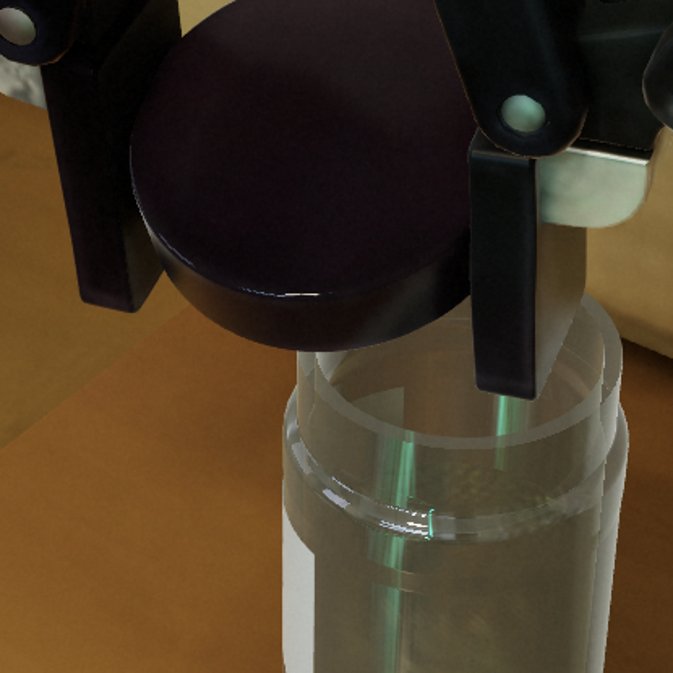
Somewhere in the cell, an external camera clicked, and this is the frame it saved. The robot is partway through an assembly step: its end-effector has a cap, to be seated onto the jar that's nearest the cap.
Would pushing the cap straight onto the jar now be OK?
No. Swing the cap's top 9° right and 23° away from the camera, pivoting on its bottom. Shift the cap 15.0 mm right and 6.2 mm towards the camera. Then guide it straight on.
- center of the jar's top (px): (460, 345)
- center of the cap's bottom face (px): (336, 187)
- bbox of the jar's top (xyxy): [296, 251, 620, 449]
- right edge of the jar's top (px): (624, 351)
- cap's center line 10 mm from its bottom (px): (323, 138)
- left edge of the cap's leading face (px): (149, 196)
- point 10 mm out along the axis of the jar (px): (463, 276)
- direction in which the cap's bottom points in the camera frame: [0.12, 0.48, 0.87]
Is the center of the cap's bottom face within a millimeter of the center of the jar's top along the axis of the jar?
no
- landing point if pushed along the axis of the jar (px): (335, 310)
